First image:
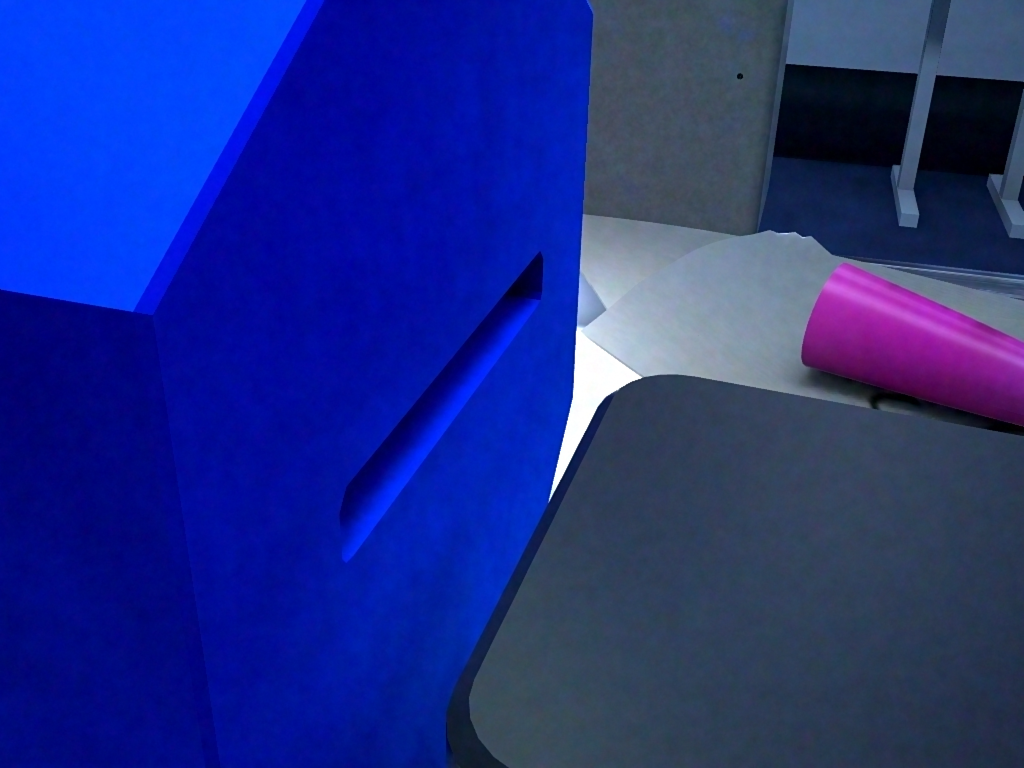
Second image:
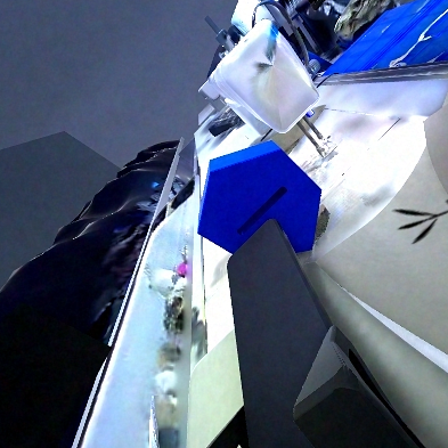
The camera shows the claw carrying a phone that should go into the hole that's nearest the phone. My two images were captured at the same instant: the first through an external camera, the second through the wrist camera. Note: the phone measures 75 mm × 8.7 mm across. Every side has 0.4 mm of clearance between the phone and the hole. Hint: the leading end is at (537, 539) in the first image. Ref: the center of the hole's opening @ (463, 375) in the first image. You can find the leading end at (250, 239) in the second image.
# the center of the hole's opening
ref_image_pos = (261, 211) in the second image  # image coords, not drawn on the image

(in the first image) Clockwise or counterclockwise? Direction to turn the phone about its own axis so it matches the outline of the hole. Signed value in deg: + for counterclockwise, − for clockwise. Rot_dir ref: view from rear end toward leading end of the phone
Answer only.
-1.2
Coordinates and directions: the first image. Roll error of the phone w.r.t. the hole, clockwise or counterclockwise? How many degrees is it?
counterclockwise, 1.2°
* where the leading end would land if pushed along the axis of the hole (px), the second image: (247, 228)
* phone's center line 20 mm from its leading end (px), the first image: (716, 580)
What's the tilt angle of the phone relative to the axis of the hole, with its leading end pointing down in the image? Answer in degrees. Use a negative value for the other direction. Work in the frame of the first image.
-1.1
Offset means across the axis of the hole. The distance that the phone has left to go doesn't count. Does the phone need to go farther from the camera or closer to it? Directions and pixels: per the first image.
Farther from the camera, by 20.4 mm.
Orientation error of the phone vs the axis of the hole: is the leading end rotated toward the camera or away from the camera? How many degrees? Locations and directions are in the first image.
toward, 0.4°
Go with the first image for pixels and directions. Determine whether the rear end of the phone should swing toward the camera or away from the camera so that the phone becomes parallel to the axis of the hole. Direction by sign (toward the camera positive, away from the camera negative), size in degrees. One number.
0.4
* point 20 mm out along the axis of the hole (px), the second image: (266, 221)
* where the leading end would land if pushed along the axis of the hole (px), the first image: (383, 507)
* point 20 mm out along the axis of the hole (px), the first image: (607, 400)
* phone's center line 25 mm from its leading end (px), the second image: (255, 256)
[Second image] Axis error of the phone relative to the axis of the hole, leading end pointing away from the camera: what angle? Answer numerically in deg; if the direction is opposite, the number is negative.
-1.1
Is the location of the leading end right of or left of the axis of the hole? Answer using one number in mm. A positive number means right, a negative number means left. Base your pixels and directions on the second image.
-21.6
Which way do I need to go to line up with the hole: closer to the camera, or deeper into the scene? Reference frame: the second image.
Closer to the camera.
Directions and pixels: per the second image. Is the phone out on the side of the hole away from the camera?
Yes
